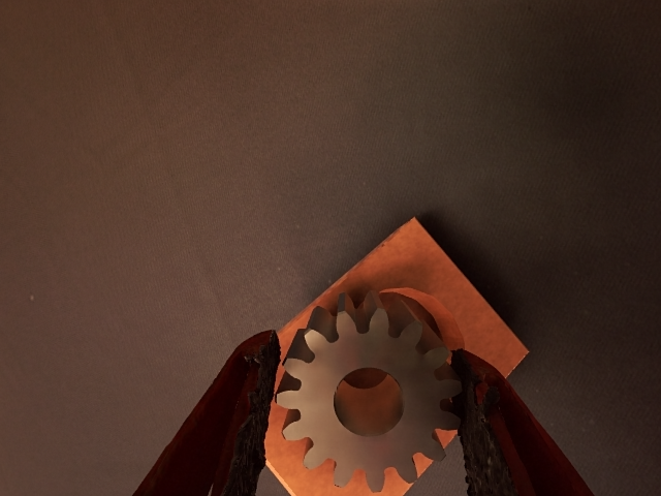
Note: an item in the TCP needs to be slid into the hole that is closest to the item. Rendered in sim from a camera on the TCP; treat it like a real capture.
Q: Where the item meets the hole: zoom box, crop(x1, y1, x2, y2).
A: crop(160, 126, 530, 496)
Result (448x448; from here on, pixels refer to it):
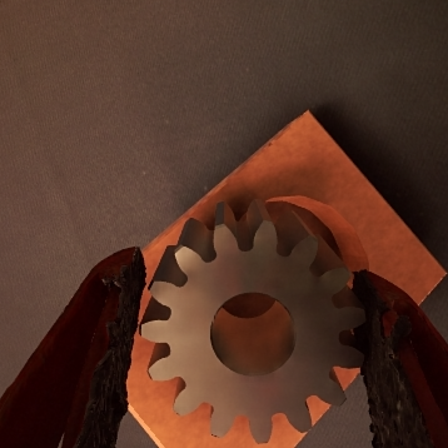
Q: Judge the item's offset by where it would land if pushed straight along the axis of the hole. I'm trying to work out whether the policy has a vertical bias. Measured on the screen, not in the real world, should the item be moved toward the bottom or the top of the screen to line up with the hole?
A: Top
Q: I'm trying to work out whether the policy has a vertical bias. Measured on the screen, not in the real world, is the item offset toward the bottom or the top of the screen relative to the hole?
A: Bottom
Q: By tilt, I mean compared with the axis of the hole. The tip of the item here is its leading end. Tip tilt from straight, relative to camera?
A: 9° away from the camera.
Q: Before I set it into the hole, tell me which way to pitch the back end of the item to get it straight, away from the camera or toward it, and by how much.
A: Away from the camera by 9°
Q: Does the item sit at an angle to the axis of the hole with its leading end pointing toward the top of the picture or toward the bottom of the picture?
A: Up
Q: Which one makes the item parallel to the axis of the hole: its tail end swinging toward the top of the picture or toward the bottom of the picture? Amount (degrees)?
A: 17° up
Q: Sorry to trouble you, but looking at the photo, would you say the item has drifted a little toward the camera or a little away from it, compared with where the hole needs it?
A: toward
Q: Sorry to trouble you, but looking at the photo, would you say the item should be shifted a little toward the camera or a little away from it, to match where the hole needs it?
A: away
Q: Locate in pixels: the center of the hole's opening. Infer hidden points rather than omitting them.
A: (296, 275)
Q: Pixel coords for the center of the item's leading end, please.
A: (246, 286)
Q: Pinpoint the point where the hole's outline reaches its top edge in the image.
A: (309, 197)
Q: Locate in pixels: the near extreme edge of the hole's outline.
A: (220, 257)
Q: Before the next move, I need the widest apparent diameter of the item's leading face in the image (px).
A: 177
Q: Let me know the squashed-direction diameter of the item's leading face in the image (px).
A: 173
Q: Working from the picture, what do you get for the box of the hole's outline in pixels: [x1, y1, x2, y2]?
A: [218, 196, 369, 360]
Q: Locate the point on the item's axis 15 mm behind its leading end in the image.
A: (250, 312)
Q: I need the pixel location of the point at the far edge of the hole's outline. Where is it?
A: (369, 292)
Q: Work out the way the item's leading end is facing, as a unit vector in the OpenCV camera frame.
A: [0.04, -0.06, 1.00]
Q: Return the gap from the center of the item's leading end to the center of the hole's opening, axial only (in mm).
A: 11.4
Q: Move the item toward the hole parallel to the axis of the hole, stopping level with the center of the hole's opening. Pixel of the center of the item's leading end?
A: (234, 282)
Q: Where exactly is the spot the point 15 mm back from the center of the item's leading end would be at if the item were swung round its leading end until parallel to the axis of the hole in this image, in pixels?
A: (265, 292)
